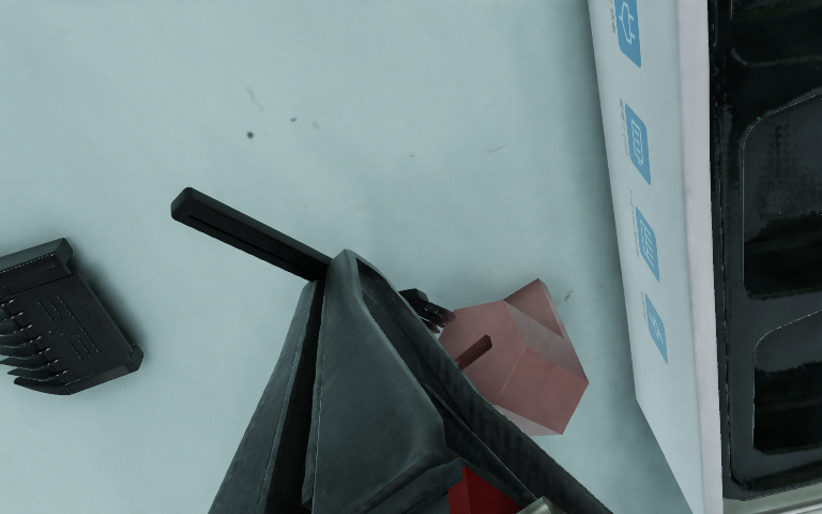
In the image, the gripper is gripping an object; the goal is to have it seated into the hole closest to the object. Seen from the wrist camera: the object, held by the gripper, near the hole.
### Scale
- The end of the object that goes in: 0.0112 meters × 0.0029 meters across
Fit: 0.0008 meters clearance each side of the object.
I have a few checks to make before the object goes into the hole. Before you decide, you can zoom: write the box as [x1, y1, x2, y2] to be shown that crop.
[400, 280, 520, 400]
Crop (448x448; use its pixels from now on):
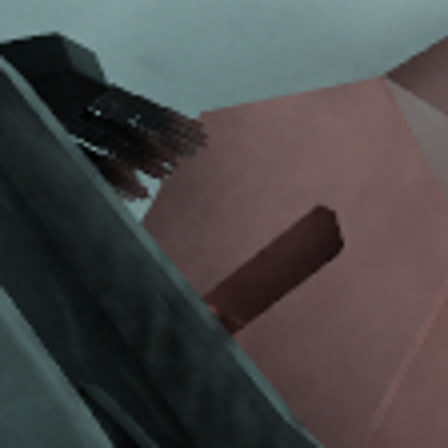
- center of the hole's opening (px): (270, 274)
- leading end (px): (155, 178)
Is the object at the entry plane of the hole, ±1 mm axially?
no
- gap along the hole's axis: 5.7 mm
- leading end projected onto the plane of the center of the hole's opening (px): (204, 204)
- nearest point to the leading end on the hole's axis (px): (221, 248)
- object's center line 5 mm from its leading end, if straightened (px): (110, 154)
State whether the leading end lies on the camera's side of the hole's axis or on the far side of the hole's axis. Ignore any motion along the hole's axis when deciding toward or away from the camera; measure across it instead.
far side
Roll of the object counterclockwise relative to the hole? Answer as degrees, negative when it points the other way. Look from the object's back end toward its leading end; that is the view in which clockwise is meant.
-2
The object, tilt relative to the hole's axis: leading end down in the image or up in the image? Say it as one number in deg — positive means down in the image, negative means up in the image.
-2
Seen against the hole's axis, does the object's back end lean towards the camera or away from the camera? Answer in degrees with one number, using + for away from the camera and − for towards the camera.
-2
